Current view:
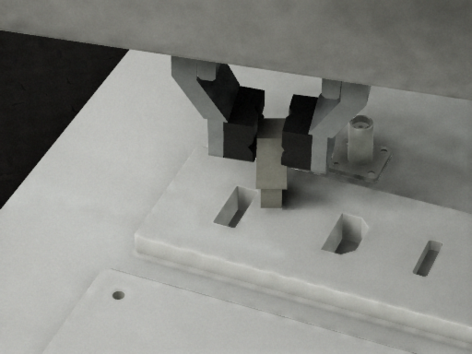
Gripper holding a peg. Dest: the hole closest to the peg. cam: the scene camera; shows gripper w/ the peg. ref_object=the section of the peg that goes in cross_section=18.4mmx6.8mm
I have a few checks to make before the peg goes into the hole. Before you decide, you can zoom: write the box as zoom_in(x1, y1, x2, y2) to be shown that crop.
zoom_in(170, 80, 370, 280)
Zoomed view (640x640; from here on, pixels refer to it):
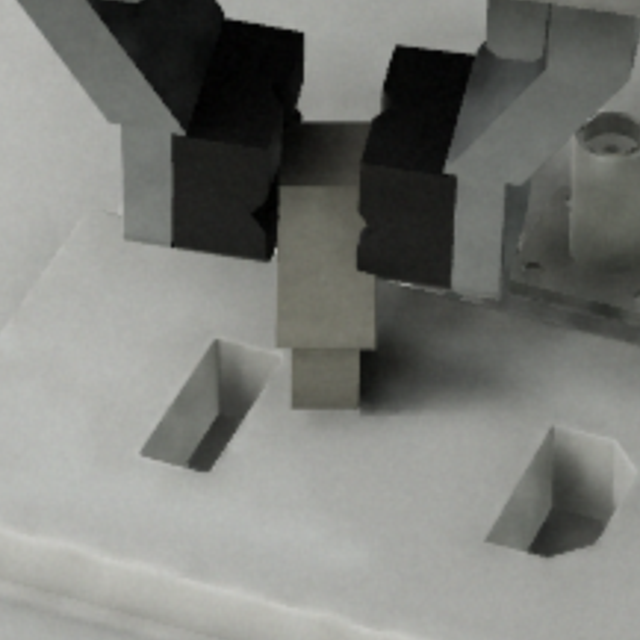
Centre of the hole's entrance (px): x=212, y=403
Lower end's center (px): x=324, y=346
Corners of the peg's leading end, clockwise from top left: x=291, y=284, x=357, y=285, x=358, y=409, x=290, y=409
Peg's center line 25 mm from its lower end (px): x=327, y=158
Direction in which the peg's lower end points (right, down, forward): [0.00, 0.74, 0.68]
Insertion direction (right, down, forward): [0.02, 0.77, 0.64]
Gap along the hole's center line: 2 mm
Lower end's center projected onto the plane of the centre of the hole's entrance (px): x=324, y=362
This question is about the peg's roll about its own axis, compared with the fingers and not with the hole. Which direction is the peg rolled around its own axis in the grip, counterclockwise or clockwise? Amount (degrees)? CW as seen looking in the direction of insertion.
Counterclockwise, 11 degrees
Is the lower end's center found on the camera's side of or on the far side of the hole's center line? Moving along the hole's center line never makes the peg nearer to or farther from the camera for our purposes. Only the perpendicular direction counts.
Far side
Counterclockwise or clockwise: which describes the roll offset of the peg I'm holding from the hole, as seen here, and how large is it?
Counterclockwise, 23°.
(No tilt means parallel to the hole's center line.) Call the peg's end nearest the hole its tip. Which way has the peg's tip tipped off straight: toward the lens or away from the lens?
Away from the lens, by 3°.
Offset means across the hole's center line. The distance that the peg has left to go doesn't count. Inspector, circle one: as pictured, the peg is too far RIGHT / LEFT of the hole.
Right
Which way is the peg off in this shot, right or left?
It's off to the right.
